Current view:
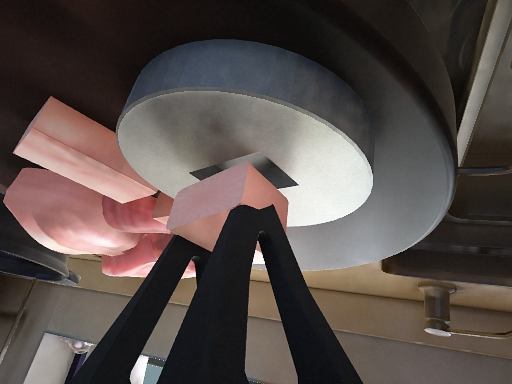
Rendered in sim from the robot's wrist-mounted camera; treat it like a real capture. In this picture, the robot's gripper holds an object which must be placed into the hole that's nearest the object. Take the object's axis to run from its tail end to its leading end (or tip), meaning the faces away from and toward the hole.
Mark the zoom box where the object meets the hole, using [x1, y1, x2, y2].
[90, 80, 320, 310]
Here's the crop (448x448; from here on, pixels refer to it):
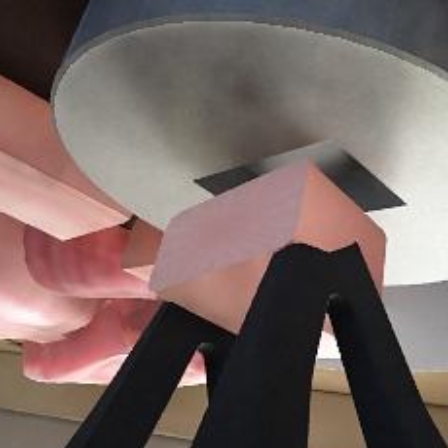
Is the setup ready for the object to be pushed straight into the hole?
Not yet. Tilt the object's tail end 9.8 degrees farther from the camera, pivoting on its leading end. Move the object 3 mm right. Then slide it straight in.
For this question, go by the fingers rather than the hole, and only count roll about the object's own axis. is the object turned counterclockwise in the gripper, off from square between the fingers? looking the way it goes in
no
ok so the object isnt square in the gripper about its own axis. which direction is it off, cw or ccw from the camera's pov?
cw
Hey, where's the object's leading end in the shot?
[274, 220]
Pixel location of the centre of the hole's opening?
[295, 191]
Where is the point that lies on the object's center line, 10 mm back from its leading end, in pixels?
[266, 261]
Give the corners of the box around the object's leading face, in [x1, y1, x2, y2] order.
[168, 154, 385, 270]
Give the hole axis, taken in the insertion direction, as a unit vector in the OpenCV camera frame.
[0.19, -0.88, 0.43]
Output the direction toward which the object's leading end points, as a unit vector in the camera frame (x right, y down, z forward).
[0.13, -0.81, 0.58]
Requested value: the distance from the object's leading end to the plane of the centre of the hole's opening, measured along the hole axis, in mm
8
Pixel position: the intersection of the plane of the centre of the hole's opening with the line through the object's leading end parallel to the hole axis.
[282, 188]
